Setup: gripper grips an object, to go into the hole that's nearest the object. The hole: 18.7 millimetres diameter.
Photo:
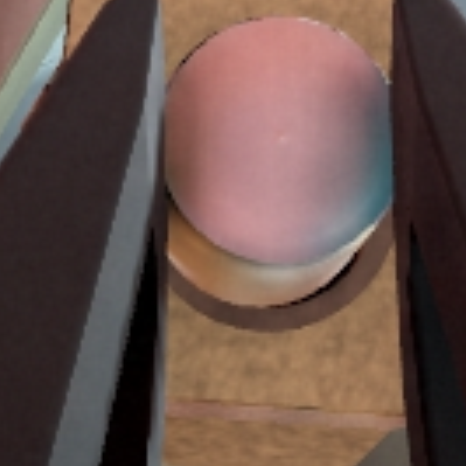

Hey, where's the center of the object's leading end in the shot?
[259, 194]
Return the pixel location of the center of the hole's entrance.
[268, 194]
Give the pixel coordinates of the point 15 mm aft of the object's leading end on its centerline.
[273, 157]
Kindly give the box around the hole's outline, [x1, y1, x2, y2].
[159, 86, 376, 307]
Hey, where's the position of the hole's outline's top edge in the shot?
[269, 85]
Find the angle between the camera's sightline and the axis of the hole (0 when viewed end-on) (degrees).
9
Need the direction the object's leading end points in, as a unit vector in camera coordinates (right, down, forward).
[-0.08, 0.38, 0.92]
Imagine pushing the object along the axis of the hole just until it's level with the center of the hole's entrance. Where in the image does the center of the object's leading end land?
[250, 225]
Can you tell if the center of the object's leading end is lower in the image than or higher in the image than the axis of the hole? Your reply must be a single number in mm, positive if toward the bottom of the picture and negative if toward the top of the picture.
2.6
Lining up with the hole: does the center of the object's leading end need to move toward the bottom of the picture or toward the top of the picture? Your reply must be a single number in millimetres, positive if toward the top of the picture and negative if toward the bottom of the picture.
2.6
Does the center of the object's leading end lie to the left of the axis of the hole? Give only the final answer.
yes
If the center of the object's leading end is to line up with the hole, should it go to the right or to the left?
right
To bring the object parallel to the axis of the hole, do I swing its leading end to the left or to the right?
right
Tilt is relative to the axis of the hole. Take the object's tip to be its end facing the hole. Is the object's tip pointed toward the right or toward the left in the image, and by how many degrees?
Toward the left, 2°
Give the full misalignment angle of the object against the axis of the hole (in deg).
2
